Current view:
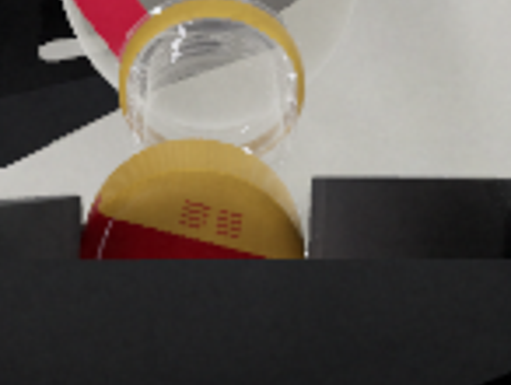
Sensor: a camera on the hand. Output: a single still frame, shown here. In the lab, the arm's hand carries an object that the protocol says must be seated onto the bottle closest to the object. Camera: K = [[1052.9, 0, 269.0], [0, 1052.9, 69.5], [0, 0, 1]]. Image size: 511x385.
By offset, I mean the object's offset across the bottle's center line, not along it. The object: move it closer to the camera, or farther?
Closer
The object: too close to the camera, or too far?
Too far
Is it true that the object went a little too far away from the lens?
Yes
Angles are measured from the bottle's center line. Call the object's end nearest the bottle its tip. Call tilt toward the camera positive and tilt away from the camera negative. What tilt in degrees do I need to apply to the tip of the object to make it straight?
+17°
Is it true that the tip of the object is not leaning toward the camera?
Yes
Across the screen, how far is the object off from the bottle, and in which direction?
2.7 mm to the left
